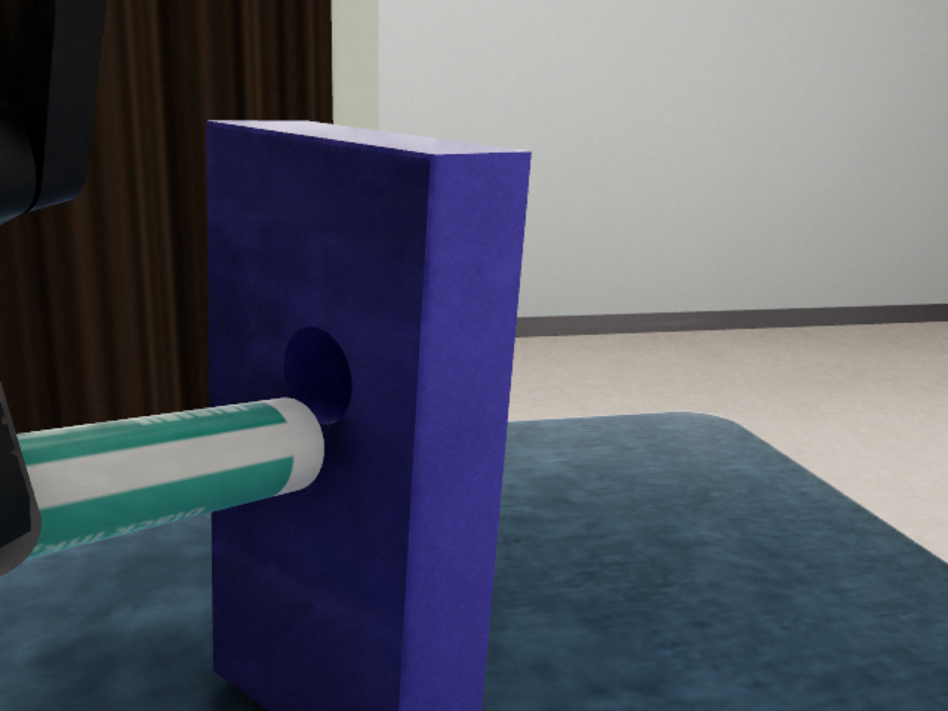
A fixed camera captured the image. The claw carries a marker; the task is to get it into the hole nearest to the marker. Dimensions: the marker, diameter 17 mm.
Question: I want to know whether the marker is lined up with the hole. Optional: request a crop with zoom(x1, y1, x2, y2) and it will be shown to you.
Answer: zoom(0, 170, 460, 630)
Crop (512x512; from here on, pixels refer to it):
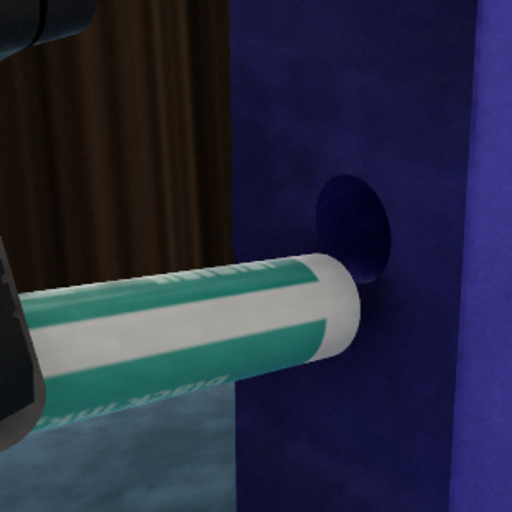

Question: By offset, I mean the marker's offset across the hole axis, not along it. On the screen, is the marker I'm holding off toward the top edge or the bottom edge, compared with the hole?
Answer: bottom

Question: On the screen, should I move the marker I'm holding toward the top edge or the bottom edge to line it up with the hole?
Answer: top

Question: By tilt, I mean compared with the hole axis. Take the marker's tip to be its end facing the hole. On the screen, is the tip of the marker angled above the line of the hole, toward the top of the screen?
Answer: No

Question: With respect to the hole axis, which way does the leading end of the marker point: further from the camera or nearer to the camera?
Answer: further

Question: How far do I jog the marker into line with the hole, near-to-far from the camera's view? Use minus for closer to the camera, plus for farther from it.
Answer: -4.6 mm

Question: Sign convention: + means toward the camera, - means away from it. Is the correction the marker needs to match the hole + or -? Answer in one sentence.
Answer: The correction is +.

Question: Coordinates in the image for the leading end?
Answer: (323, 304)

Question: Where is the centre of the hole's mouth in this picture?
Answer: (352, 229)

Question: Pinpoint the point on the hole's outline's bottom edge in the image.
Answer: (368, 282)

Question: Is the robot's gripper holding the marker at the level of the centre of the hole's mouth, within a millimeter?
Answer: no

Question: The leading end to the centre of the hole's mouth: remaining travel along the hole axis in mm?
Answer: 6.7 mm

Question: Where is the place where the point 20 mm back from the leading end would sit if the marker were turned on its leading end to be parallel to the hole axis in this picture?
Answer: (219, 339)

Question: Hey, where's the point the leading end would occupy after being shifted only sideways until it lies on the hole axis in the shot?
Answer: (320, 237)

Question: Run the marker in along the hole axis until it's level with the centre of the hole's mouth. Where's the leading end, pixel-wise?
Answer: (353, 294)
